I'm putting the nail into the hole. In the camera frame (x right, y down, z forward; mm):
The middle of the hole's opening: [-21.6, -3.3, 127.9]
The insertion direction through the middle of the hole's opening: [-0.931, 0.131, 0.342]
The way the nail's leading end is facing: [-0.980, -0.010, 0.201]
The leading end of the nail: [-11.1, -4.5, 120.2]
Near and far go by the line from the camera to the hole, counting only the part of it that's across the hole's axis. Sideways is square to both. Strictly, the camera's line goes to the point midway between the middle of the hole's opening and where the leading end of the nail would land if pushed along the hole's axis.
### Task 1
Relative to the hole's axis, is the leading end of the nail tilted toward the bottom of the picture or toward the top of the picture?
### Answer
up

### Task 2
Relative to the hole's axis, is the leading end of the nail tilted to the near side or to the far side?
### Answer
near side

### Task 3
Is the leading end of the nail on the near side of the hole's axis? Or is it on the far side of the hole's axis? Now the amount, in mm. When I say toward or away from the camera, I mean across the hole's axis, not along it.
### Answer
near side, 3.6 mm
